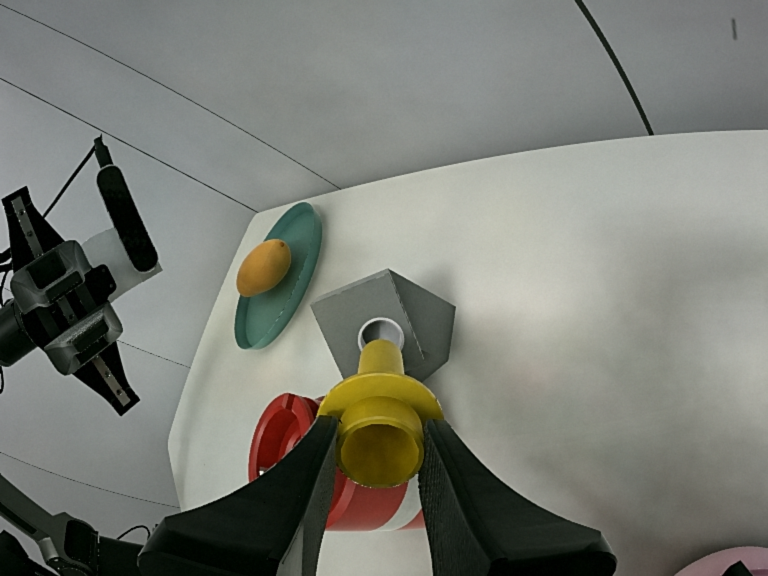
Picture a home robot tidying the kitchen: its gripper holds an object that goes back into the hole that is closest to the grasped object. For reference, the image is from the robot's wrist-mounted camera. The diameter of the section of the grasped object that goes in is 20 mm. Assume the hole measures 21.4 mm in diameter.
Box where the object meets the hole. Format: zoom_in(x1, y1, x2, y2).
zoom_in(280, 270, 450, 440)
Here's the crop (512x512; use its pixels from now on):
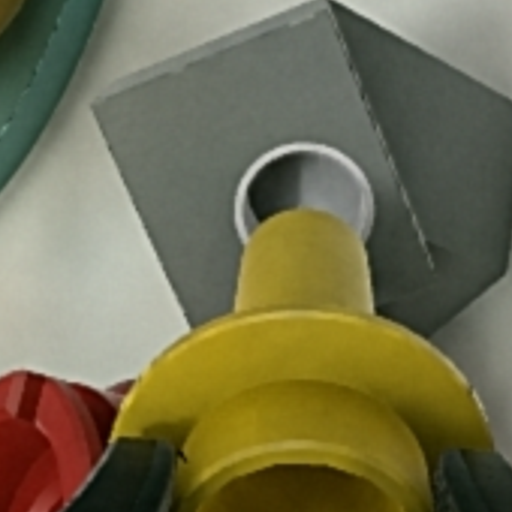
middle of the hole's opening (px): [304, 211]
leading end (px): [304, 266]
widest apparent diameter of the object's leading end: 126 px
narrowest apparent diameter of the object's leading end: 115 px
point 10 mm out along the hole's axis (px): [304, 227]
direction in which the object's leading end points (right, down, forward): [0.00, -0.19, 0.98]
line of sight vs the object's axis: 22°
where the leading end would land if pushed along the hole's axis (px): [305, 235]
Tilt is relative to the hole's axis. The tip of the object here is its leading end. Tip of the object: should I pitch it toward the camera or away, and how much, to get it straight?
Away, 4°
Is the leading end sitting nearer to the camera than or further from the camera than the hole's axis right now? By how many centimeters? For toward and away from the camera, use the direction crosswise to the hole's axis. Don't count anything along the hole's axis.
0.4 cm further
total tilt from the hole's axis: 4°
